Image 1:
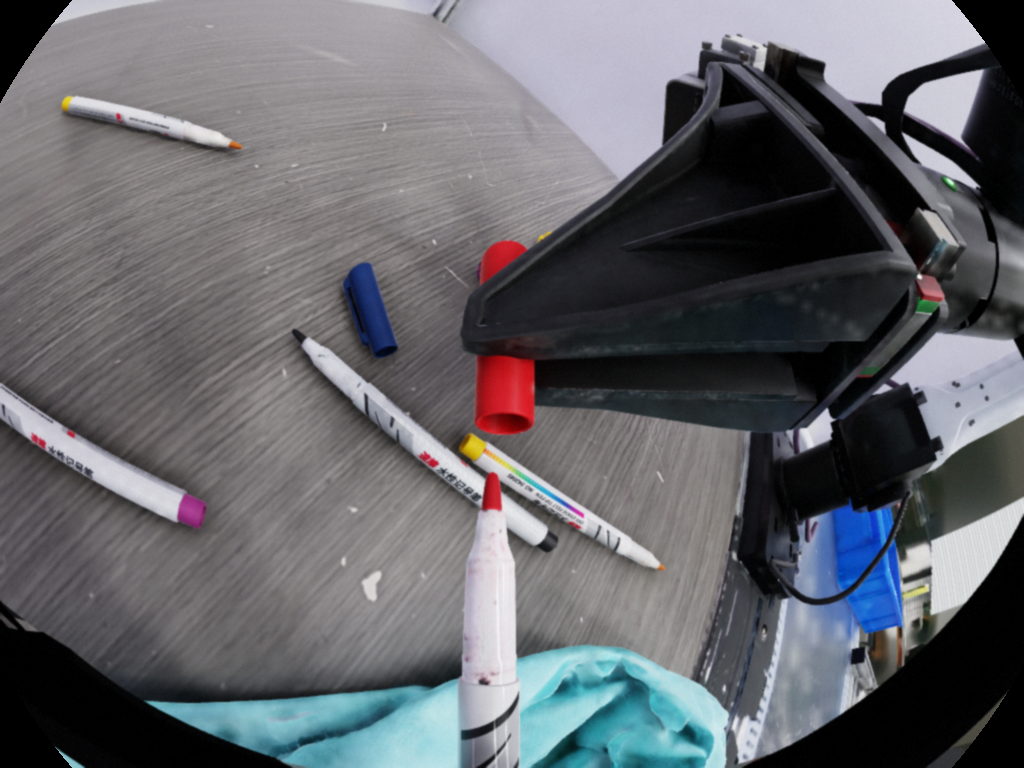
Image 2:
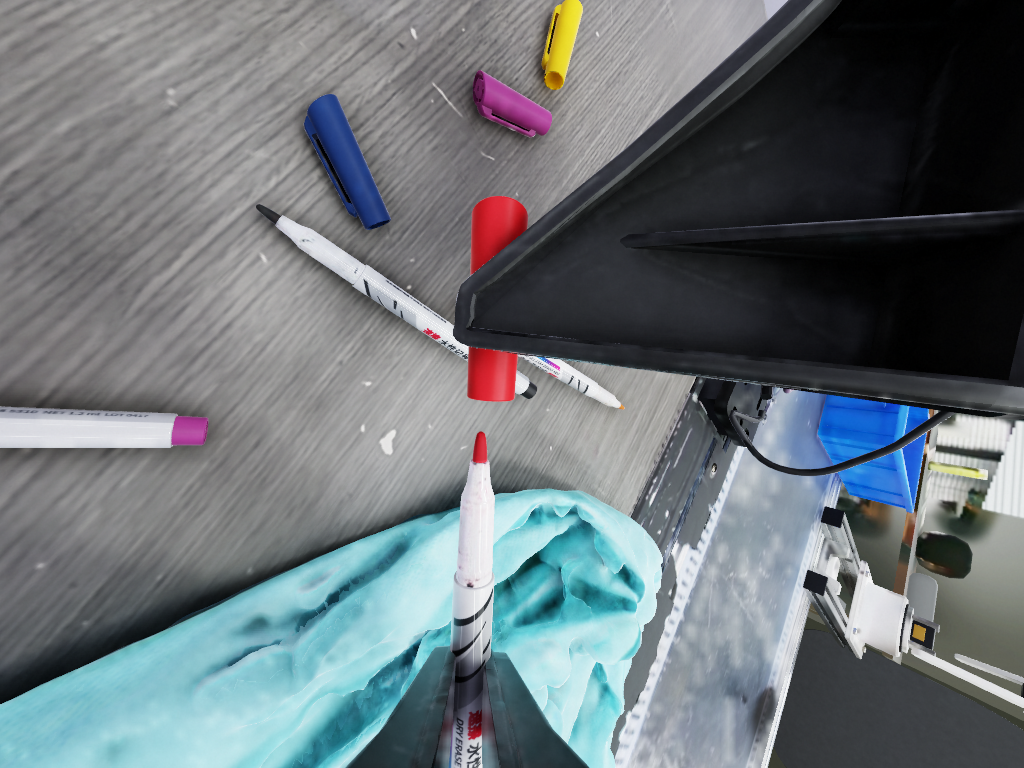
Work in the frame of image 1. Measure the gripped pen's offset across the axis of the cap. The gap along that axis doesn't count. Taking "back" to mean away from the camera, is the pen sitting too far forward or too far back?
too far back
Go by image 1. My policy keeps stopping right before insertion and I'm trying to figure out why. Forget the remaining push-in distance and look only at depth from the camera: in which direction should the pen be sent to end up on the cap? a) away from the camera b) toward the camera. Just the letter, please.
b
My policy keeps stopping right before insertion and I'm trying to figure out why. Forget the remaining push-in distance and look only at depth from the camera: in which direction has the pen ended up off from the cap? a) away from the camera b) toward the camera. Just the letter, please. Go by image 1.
a
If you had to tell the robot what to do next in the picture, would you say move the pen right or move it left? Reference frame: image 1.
I'd say move it right.
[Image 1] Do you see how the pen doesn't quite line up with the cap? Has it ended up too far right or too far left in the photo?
It's ended up too far left.
